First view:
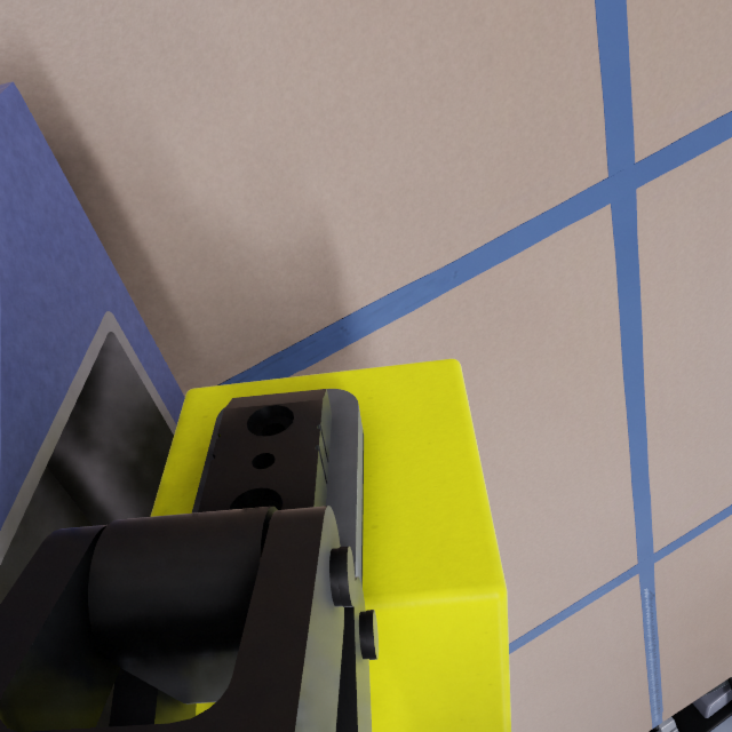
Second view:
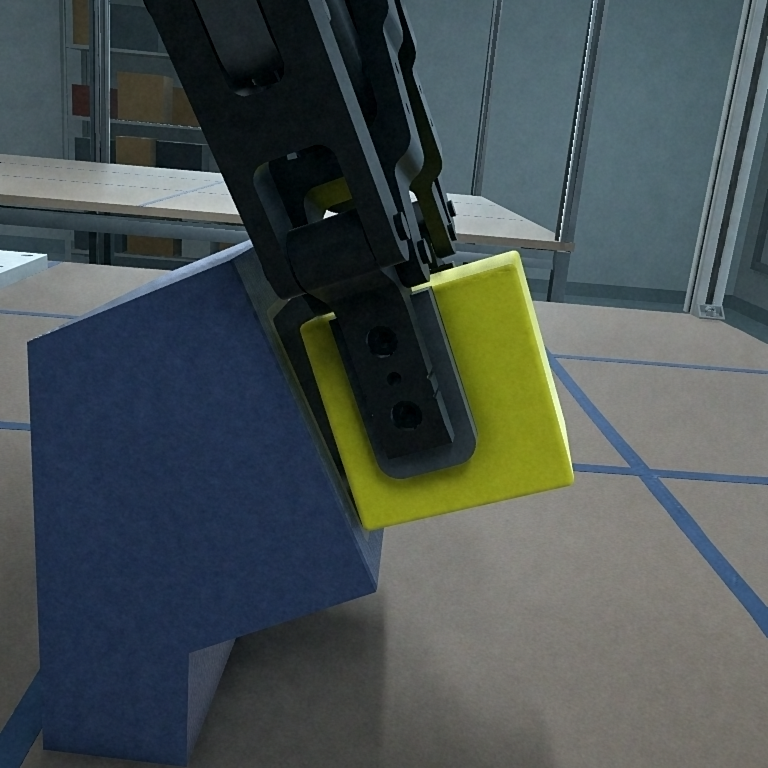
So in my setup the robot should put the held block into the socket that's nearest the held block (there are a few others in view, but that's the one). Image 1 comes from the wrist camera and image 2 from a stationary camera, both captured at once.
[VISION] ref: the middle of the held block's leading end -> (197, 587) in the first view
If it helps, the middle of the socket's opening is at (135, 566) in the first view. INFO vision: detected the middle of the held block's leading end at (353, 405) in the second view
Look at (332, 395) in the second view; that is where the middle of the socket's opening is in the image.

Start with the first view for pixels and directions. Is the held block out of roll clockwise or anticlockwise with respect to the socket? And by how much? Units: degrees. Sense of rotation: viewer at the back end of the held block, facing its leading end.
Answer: clockwise, 6°
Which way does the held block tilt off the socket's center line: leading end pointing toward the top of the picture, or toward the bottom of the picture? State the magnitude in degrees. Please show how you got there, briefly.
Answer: Leading end at (197, 587)
30 mm back along its center line: (371, 570)
If it were straight, that would be at (368, 571)
The difference has a component of 0.4 px toward the top of the picture
At about 6.24 px/mm, that's 0.4 / 6.24 = 0.1 mm
Its back end leans asin(0.1 / 30) = 0° that way
Final answer: 0°
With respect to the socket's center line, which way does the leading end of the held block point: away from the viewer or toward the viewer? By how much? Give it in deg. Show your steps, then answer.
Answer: If it were straight, the held block would be seen about 66° from end-on
It's seen about 72° from end-on
Its back end leans 72 - 66 = 6° away from the viewer, so its leading end points toward the viewer
Final answer: toward, 6°
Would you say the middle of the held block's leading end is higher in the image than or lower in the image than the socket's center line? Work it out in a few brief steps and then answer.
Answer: Leading end at (197, 587), socket at (135, 566)
Gap along the axis ≈ 6.1 mm
Pushed straight in, it lands at (164, 590)
Its miss has a component of 27.0 px toward the bottom of the picture
Scale that way ≈ 6.21 px/mm
Offset = 27.0 / 6.21 = 4.3 mm
Final answer: lower
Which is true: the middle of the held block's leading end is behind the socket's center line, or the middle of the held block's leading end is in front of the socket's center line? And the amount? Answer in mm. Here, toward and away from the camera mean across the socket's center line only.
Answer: behind, 9.9 mm
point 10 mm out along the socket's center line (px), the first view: (193, 560)
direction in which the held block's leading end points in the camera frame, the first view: [-0.99, 0.12, 0.06]
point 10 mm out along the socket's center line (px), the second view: (367, 382)
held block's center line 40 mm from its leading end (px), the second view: (507, 365)
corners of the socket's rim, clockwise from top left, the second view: (306, 281), (377, 450), (364, 531), (272, 319)
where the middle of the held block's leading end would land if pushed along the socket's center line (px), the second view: (331, 413)
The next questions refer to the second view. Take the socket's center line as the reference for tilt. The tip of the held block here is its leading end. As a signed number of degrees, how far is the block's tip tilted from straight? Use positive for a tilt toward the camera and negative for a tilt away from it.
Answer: -4°
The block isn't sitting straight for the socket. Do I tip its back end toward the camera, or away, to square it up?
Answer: Away
